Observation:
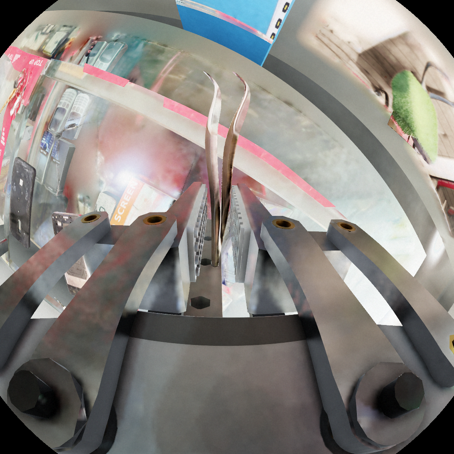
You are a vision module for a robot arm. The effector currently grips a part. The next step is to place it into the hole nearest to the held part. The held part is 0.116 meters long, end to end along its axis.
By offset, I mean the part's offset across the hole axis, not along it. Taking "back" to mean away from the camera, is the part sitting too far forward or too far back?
too far forward
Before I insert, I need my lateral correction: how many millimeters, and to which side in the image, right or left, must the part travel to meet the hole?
6.6 mm, left
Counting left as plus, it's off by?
-6.6 mm
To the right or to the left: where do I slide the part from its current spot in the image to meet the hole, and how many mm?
To the left, 6.6 mm
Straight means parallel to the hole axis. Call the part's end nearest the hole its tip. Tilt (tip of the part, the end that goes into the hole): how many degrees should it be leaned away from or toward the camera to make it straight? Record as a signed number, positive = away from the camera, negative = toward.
-10°
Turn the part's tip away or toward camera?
toward
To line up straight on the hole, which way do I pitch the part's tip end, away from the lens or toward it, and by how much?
Toward the lens, 10°
